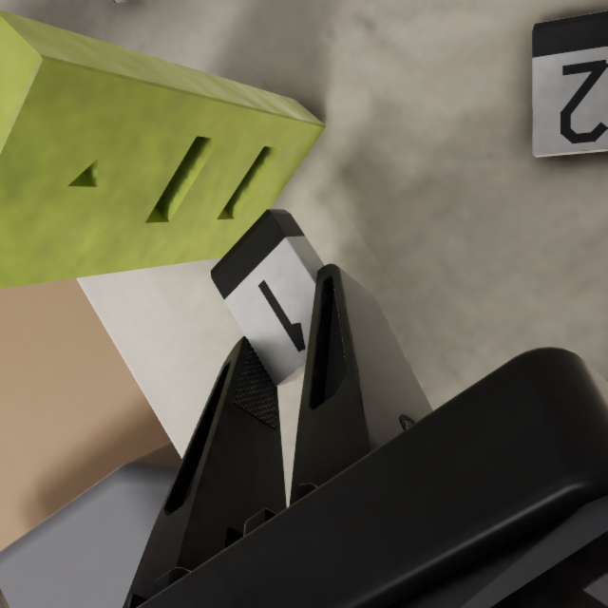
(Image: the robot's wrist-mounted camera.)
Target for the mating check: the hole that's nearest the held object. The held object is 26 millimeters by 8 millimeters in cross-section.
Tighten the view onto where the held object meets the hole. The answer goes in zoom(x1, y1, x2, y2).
zoom(60, 60, 380, 380)
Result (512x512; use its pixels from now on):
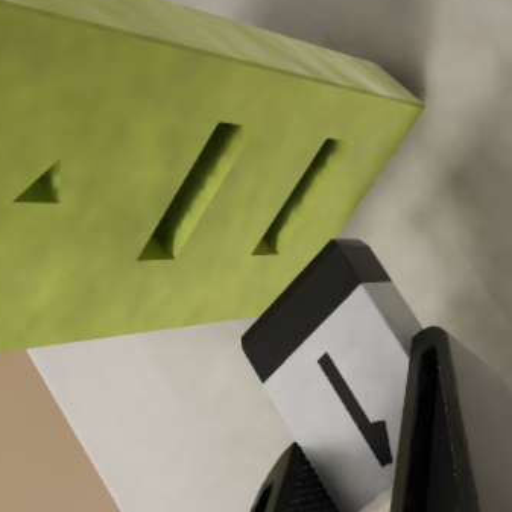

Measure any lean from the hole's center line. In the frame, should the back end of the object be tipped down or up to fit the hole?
up

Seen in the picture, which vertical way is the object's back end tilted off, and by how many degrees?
Down, 13°

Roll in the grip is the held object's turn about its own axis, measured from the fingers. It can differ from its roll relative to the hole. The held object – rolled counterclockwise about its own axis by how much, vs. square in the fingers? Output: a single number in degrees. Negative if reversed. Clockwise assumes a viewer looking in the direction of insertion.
+7

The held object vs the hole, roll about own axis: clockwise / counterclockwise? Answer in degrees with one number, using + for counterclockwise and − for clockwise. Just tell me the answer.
+6

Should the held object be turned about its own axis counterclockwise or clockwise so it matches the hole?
clockwise

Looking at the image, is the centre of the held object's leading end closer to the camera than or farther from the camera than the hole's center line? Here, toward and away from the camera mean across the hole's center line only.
closer

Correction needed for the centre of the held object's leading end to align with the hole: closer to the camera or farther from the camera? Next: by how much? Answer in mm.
farther, 3.0 mm

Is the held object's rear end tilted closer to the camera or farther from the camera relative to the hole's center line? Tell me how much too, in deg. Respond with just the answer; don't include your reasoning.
closer, 2°

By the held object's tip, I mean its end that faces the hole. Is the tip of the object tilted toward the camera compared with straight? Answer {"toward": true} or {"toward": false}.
{"toward": false}
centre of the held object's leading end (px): (297, 288)
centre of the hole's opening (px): (195, 194)
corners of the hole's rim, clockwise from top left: (218, 121), (255, 127), (174, 259), (136, 261)
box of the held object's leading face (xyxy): [236, 235, 362, 339]
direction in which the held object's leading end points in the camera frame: [-0.52, -0.82, 0.26]
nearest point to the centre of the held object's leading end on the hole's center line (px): (300, 296)
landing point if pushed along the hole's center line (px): (191, 185)
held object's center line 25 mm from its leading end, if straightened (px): (408, 396)
